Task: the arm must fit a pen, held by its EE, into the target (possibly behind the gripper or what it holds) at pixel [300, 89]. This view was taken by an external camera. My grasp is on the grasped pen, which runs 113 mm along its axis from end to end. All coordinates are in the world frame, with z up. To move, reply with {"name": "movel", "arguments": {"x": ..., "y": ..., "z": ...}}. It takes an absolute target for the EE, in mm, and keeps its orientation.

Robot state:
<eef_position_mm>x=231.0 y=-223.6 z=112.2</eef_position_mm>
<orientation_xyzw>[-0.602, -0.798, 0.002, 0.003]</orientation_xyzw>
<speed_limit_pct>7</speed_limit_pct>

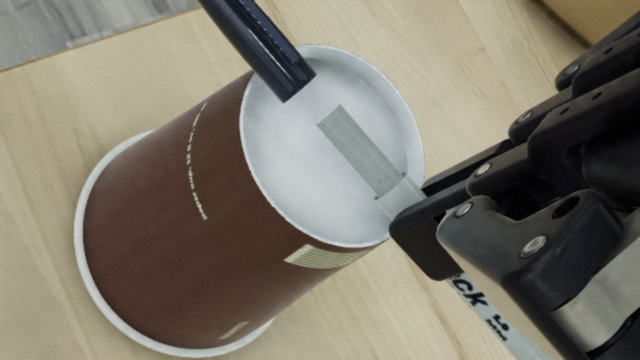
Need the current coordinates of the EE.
x=231.0 y=-223.6 z=112.2
